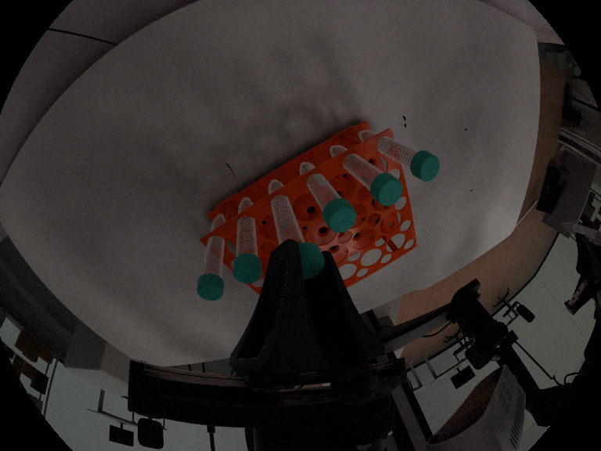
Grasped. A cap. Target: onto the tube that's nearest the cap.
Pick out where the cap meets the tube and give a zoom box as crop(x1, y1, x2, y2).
crop(240, 220, 340, 320)
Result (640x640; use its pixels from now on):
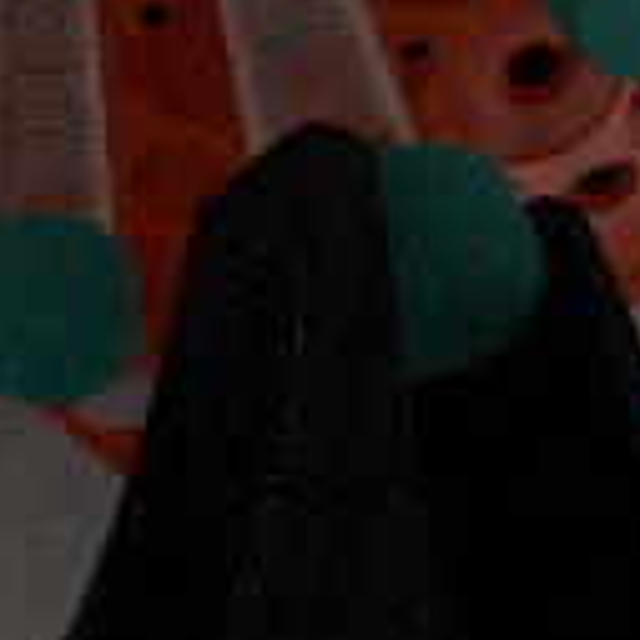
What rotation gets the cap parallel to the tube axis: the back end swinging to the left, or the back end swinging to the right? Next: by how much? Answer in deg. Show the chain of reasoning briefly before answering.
Leading end at (408, 230)
10 mm back along its center line: (442, 298)
If it were straight, that would be at (432, 301)
The difference has a component of 10.3 px to the right
At about 11.14 px/mm, that's 10.3 / 11.14 = 0.9 mm
Its back end leans asin(0.9 / 10) = 5° that way, so its leading end points to the left
Answer: Left, 5°
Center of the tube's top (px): (338, 171)
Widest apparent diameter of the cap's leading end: 222 px
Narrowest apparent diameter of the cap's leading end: 159 px
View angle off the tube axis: 40°
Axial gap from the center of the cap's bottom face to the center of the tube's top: 11.6 mm
